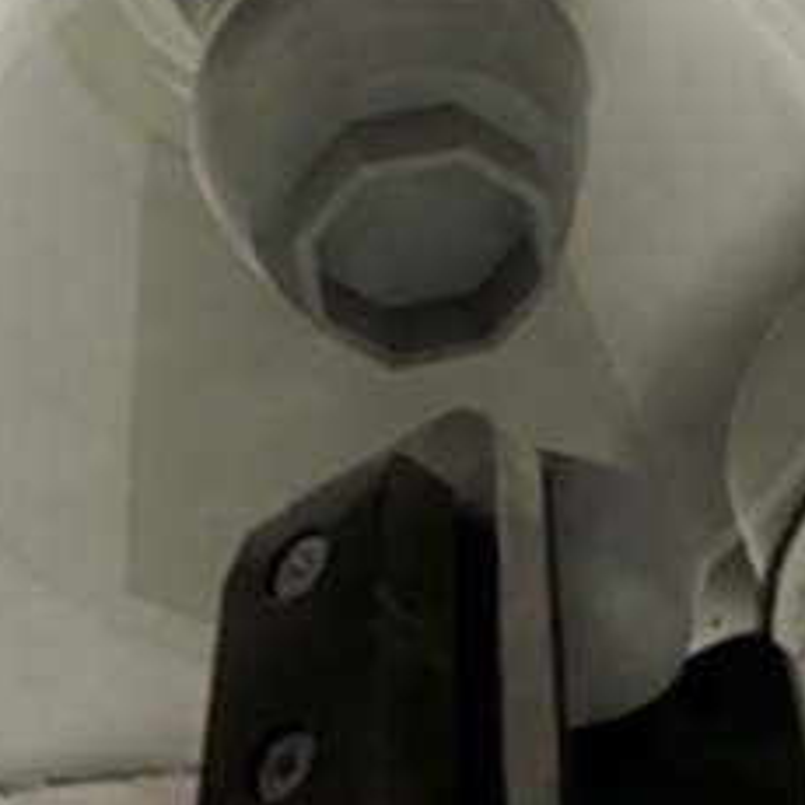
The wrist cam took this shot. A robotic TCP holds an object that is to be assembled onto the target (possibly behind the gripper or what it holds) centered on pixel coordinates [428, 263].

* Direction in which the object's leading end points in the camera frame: [0.11, -0.66, 0.75]
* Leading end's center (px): (519, 550)

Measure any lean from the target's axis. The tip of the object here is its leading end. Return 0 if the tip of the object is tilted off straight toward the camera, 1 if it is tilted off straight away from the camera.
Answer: 0

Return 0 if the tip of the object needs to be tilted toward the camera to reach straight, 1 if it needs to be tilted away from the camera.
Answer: 1
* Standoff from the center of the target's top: 24.7 mm

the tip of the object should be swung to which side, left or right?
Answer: left

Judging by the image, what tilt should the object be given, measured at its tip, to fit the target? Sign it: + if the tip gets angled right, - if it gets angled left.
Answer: -19°

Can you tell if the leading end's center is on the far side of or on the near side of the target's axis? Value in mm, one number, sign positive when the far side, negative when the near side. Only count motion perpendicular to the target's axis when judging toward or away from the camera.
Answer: +11.2
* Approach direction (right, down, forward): [-0.20, -0.46, 0.87]
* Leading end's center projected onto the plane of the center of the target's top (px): (466, 355)
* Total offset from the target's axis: 11.3 mm
